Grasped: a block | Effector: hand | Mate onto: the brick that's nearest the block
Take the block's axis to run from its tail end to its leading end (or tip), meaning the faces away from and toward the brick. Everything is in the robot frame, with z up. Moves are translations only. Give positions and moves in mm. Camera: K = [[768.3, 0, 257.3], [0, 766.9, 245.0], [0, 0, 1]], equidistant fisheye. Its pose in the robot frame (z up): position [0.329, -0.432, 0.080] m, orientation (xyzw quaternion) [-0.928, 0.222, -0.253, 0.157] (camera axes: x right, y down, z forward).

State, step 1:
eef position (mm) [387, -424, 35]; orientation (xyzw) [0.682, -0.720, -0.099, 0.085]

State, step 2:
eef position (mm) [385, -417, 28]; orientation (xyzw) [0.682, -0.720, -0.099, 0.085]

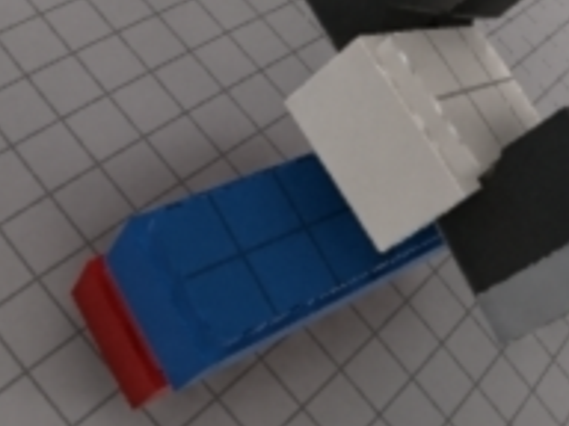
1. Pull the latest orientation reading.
[0.682, -0.720, -0.099, 0.085]
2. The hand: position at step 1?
[387, -424, 35]
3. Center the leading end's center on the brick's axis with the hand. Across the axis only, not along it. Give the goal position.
[385, -419, 28]
